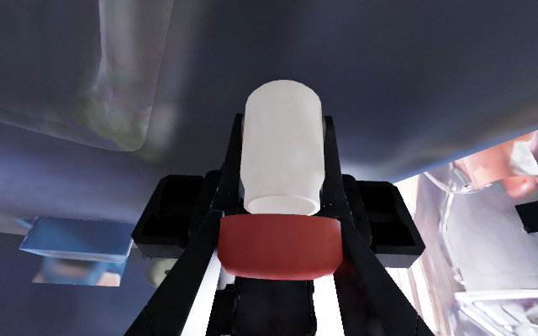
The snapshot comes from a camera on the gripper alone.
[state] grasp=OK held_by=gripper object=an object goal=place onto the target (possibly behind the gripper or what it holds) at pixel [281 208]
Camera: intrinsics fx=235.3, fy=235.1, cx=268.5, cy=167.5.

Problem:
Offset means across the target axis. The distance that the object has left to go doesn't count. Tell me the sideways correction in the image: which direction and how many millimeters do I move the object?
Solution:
Right, 0.7 mm
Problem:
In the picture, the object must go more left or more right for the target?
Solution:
More right
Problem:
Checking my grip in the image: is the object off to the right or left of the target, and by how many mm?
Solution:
Left, 0.7 mm
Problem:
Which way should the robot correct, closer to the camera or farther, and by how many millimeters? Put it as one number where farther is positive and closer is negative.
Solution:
+17.5 mm
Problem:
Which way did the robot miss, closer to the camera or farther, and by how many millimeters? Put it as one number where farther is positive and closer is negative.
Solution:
-17.5 mm
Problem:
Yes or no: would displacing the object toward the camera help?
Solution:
No
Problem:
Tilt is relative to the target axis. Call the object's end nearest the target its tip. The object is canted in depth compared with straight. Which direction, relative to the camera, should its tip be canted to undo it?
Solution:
Away from the camera
